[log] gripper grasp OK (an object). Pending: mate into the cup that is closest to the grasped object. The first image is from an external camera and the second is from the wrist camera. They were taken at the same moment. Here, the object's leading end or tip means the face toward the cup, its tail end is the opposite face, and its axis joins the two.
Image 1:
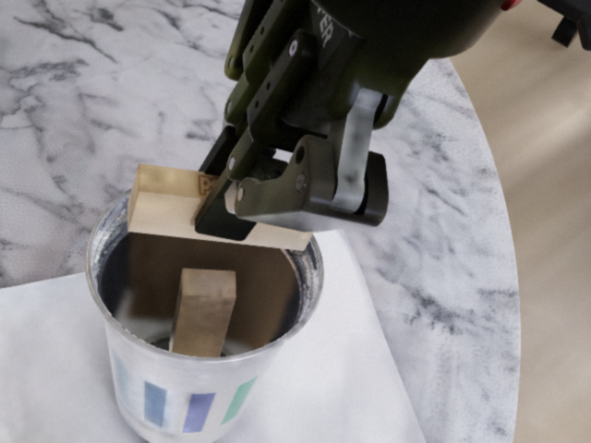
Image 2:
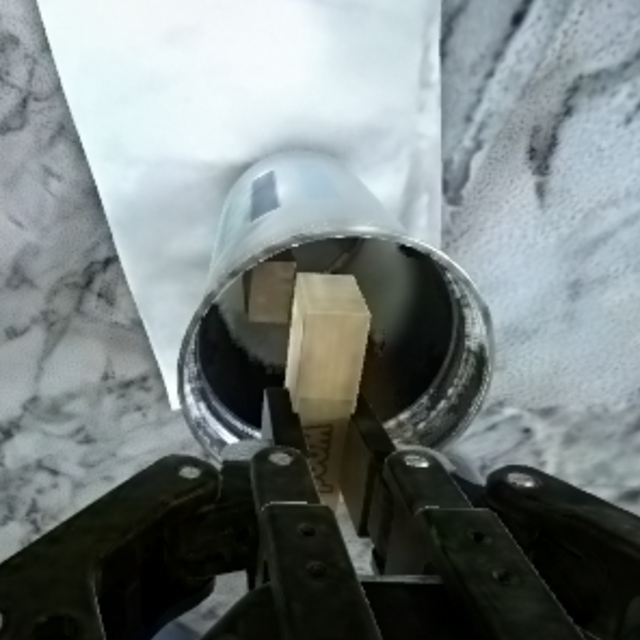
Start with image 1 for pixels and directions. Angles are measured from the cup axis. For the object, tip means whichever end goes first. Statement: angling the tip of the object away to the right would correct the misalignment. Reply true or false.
true

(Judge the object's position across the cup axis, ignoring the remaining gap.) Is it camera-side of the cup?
No.

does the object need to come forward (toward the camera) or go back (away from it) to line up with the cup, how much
forward, 9.5 mm

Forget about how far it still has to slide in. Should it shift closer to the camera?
Yes

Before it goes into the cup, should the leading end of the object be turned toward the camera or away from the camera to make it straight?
away

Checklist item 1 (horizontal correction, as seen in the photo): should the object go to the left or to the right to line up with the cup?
Left

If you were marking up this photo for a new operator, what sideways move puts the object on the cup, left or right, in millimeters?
Left, 0.9 mm
